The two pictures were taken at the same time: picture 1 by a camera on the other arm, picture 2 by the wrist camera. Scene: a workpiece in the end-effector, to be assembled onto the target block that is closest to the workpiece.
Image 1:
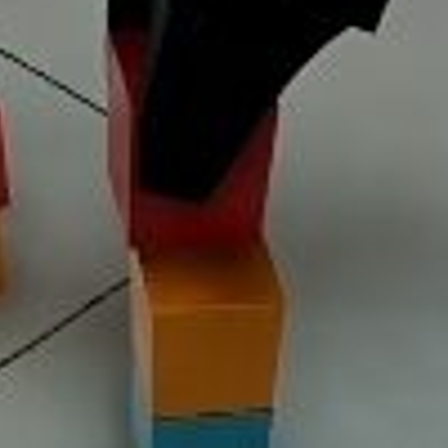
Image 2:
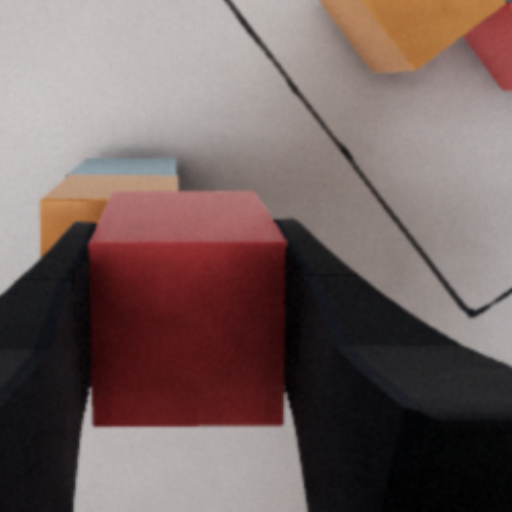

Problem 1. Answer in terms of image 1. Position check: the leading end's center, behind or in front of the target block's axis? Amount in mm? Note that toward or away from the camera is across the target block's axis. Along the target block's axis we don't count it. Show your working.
Image 1: leading end at (181, 207), target block at (206, 262)
Image 2: leading end at (183, 259), target block at (107, 267)
Let g be the gap along the axis, d the offset away from image 1's camera, and s the offset to the right in image 1
s ≈ -8.2 mm
In image 1 it looks 14.7 mm out along the axis: 0.82 g + 0.57 d + 0.01 s = 14.7
In image 2 it looks 19.1 mm across the axis (right is positive): 0.99 d + 0.16 s = 19.1
Solving: g = 3.7 mm, d = 20.6 mm
Final answer: behind, 20.6 mm
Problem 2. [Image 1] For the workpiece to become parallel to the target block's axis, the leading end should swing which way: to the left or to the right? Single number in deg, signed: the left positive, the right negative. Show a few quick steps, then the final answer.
Leading end at (181, 207)
10 mm back along its center line: (184, 175)
If it were straight, that would be at (182, 175)
The difference has a component of 1.5 px to the right
At about 3.38 px/mm, that's 1.5 / 3.38 = 0.4 mm
Its rear end leans asin(0.4 / 10) = 2° that way, so its leading end points to the left
Final answer: -2
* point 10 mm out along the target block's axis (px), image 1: (208, 231)
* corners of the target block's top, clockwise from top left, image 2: (37, 198), (178, 199), (176, 335), (39, 332)
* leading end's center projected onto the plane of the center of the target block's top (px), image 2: (183, 255)
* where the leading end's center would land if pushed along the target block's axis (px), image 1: (181, 218)
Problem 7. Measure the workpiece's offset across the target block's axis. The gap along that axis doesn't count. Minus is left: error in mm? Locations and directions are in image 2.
20.9 mm
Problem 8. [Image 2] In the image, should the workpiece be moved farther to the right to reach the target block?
No
